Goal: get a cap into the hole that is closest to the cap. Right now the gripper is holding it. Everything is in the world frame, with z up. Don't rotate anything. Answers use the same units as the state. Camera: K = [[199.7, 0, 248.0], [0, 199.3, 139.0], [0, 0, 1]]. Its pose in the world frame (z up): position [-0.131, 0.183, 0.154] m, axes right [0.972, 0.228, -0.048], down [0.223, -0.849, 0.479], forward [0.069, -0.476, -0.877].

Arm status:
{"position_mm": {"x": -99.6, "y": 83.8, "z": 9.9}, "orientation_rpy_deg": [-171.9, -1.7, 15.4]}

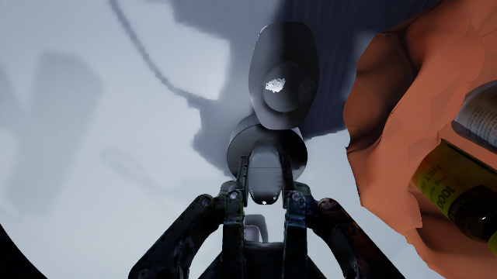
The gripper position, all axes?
{"x": -99.6, "y": 83.8, "z": 9.9}
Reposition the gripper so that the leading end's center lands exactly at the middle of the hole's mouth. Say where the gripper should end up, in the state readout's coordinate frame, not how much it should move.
{"x": -98.6, "y": 88.0, "z": 0.2}
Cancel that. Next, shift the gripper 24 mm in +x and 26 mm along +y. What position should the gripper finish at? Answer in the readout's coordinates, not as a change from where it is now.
{"x": -75.6, "y": 109.8, "z": 9.9}
